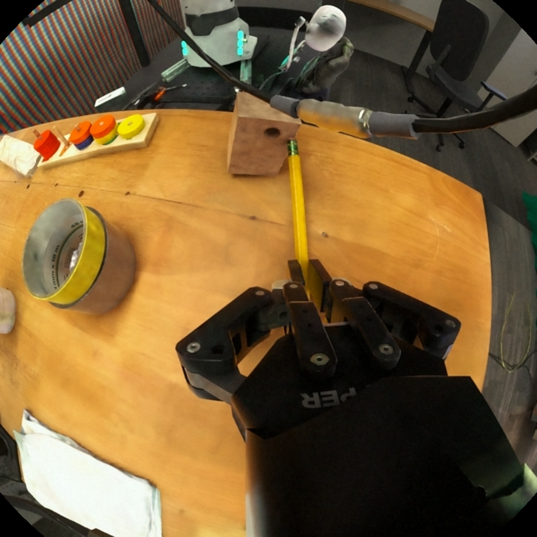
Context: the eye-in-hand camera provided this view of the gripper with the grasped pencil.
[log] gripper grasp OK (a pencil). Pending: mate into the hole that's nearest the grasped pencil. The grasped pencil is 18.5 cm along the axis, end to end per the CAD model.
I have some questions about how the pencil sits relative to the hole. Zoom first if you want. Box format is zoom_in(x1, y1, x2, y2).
zoom_in(240, 90, 340, 190)
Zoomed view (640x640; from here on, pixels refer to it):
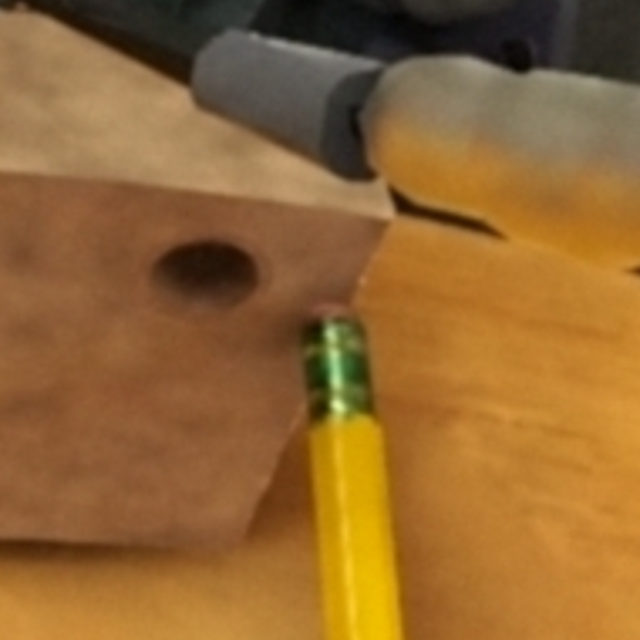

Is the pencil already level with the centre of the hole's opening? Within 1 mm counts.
Yes

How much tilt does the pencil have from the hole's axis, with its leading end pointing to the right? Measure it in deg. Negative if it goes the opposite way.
5

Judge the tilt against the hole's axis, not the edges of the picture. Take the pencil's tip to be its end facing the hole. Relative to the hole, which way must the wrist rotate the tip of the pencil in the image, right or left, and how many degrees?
Left, 5 degrees
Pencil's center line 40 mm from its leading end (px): [358, 586]

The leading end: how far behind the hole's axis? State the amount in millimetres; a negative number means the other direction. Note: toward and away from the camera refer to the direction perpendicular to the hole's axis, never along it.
8
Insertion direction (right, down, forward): [-0.10, -0.96, 0.25]
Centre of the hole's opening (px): [204, 278]
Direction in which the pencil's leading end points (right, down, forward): [-0.05, -1.00, 0.03]
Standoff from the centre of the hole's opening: 1 mm
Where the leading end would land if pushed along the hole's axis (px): [330, 303]
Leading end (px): [330, 306]

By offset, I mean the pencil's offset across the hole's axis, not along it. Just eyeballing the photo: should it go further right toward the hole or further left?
It should go further left.

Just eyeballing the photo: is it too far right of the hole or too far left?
It's too far right.

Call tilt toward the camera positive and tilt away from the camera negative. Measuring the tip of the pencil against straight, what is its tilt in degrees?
+12°

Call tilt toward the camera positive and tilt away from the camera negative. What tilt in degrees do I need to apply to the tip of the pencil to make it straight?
-12°
